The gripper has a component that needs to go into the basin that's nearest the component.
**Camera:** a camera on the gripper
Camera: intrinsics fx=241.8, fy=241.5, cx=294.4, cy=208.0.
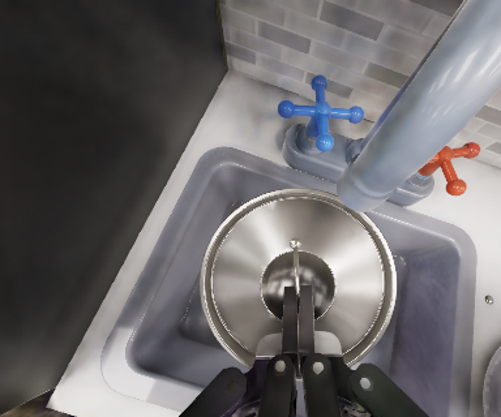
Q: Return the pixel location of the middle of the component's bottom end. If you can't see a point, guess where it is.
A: [297, 281]

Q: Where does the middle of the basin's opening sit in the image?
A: [319, 293]

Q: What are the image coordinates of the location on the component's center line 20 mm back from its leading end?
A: [298, 294]

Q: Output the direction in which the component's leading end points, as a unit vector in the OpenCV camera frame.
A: [0.01, -0.05, 1.00]

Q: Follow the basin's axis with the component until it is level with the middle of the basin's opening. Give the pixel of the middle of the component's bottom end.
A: [291, 282]

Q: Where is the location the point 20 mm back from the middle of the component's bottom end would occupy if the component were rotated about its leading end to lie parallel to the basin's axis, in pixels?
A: [303, 281]

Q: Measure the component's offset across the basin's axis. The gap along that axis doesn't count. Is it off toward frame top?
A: Yes

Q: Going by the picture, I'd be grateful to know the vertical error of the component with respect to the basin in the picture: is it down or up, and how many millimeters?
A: Up, 8.6 mm

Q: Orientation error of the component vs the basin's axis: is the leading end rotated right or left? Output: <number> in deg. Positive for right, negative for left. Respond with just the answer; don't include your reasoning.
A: 8

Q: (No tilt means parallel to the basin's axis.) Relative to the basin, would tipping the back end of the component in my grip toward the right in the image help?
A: Yes

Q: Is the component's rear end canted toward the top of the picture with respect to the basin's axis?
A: No
